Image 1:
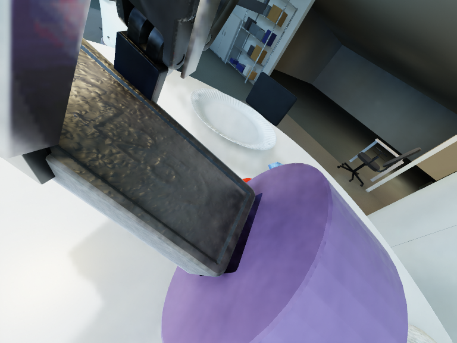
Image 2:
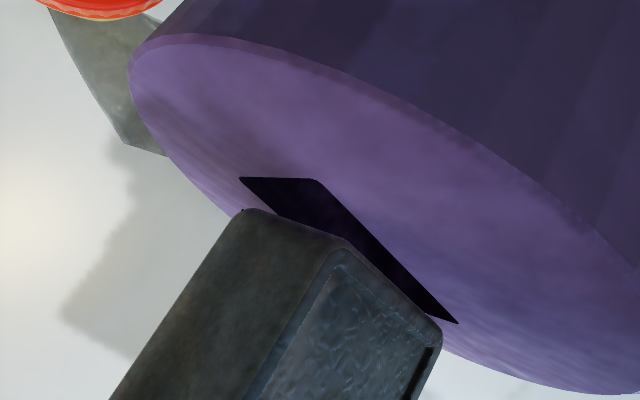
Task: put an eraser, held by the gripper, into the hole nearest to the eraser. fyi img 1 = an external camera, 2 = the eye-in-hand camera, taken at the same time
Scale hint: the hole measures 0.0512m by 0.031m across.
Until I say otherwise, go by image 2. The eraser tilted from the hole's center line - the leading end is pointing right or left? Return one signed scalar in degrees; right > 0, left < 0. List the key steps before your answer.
Leading end at (352, 269)
20 mm back along its center line: (305, 351)
If it were straight, that would be at (304, 350)
The difference has a component of 1.1 px right
At about 4.85 px/mm, that's 1.1 / 4.85 = 0.2 mm
Its tail end leans asin(0.2 / 20) = 1° that way, so its leading end points left
Answer: -1
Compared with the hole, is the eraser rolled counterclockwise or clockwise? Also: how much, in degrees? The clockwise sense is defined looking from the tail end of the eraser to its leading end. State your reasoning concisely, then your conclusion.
Across its leading end, its midline runs from (310, 251) to (405, 291)
Matched to the hole, that would run from (315, 255) to (399, 286)
So it's rolled about 8° clockwise
Answer: clockwise, 8 degrees
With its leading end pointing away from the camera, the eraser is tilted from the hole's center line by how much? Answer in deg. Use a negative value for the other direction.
-4
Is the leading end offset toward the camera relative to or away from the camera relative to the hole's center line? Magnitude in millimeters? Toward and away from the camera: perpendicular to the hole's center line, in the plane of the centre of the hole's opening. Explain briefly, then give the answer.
Image 2: leading end at (352, 269), hole at (348, 251)
Image 1: leading end at (228, 232), hole at (233, 230)
Let g be the gap along the axis, d the offset away from image 2's camera, and s the offset to the right in image 2
s ≈ 2.7 mm
In image 2 it looks 3.0 mm out along the axis: 0.97 g + 0.26 d = 3.0
In image 1 it looks 3.1 mm across the axis (down is positive): 0.97 d + 0.24 s = 3.1
Solving: g = 2.4 mm, d = 2.5 mm
Answer: away, 2.5 mm
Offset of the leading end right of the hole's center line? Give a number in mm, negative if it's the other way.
2.7
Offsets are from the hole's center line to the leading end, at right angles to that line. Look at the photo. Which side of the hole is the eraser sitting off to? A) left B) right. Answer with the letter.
B
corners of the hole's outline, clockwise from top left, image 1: (231, 207), (263, 192), (236, 272), (197, 276)
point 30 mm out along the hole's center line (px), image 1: (196, 195)
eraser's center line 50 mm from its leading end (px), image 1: (155, 175)
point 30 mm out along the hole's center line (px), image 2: (272, 377)
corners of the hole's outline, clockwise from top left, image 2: (234, 176), (317, 178), (462, 326), (366, 293)
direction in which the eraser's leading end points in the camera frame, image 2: [0.51, -0.82, 0.26]
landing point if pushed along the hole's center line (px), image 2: (357, 260)
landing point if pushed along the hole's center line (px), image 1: (231, 235)
